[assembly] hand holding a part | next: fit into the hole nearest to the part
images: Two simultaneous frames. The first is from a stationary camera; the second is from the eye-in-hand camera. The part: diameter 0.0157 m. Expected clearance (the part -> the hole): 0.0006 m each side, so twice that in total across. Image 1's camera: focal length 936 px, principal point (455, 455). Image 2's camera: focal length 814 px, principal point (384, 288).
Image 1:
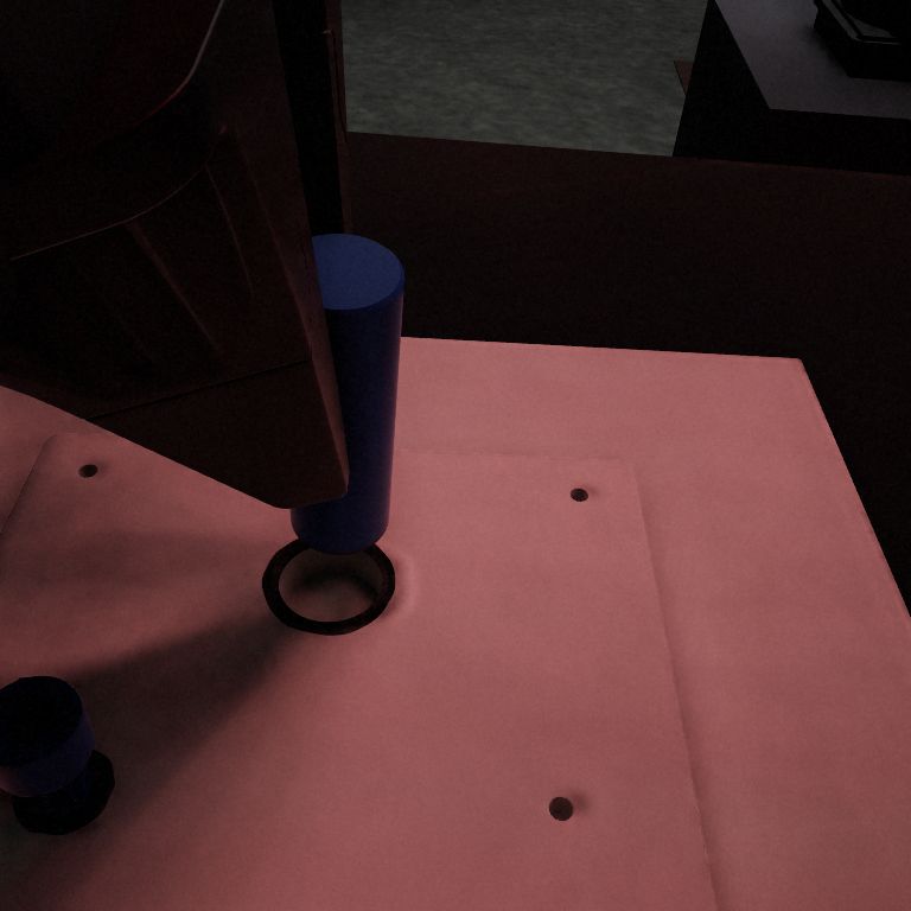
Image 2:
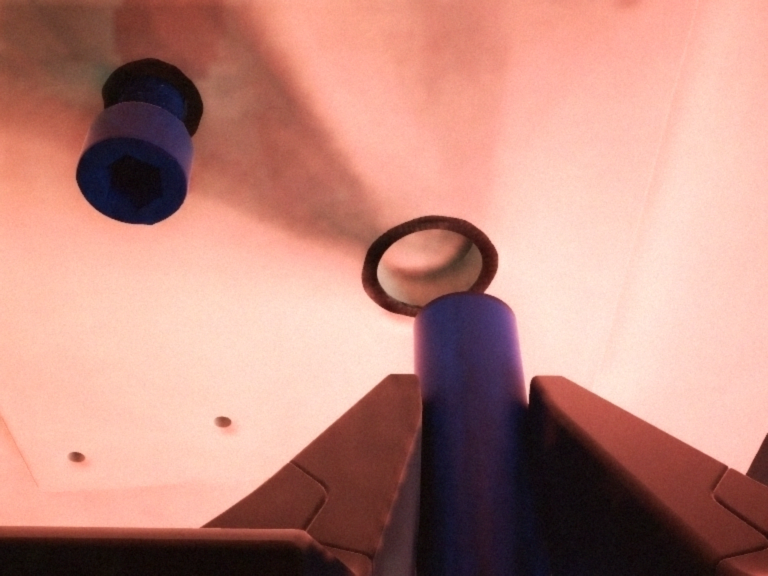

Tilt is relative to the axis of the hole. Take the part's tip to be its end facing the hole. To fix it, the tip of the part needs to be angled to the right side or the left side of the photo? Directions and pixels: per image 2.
It needs to be angled to the left side.
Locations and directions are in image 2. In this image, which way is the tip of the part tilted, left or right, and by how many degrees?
Right, 6 degrees
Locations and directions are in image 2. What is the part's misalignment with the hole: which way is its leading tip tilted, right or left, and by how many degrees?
Right, 6 degrees
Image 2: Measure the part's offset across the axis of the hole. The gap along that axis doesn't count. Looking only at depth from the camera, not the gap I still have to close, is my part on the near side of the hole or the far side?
It's on the far side.
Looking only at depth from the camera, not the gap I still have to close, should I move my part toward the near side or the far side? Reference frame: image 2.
Toward the near side.
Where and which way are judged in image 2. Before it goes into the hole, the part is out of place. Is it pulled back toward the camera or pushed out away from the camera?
Pushed out
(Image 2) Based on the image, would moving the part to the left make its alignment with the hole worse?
No
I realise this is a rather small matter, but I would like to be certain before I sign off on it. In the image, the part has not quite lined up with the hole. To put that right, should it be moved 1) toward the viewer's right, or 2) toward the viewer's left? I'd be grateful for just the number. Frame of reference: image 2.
2
